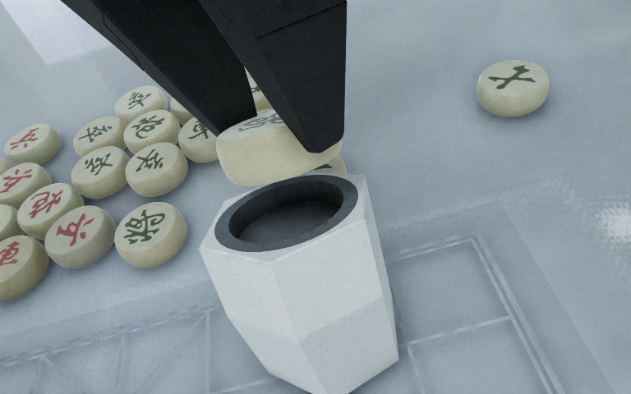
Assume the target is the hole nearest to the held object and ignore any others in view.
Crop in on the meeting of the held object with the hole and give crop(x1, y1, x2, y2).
crop(170, 70, 420, 320)
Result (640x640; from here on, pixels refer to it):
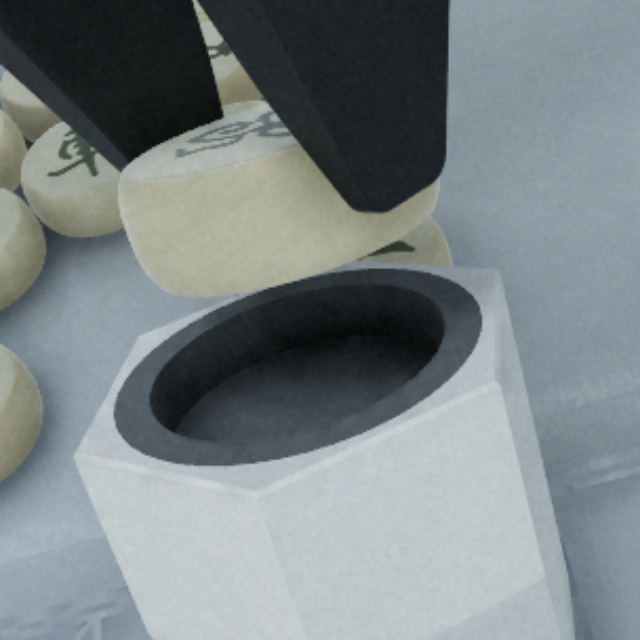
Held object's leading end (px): (297, 237)
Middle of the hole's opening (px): (296, 355)
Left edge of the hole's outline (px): (149, 401)
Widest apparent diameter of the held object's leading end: 302 px
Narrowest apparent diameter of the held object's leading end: 77 px
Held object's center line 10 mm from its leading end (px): (271, 156)
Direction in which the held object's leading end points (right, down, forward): [0.27, 0.90, 0.34]
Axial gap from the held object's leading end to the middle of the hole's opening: 16 mm
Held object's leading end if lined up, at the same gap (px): (259, 238)
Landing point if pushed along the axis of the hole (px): (333, 357)
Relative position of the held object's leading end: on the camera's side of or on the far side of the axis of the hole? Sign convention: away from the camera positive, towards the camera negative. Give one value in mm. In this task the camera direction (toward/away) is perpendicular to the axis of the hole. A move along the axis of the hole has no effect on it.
-3
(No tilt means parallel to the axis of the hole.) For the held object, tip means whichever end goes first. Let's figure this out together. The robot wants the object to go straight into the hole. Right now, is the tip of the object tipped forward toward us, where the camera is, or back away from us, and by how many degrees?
Forward toward us, 6 degrees.
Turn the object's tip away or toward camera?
away
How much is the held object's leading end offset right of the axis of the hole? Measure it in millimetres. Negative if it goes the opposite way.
4
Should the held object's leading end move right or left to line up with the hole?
Left
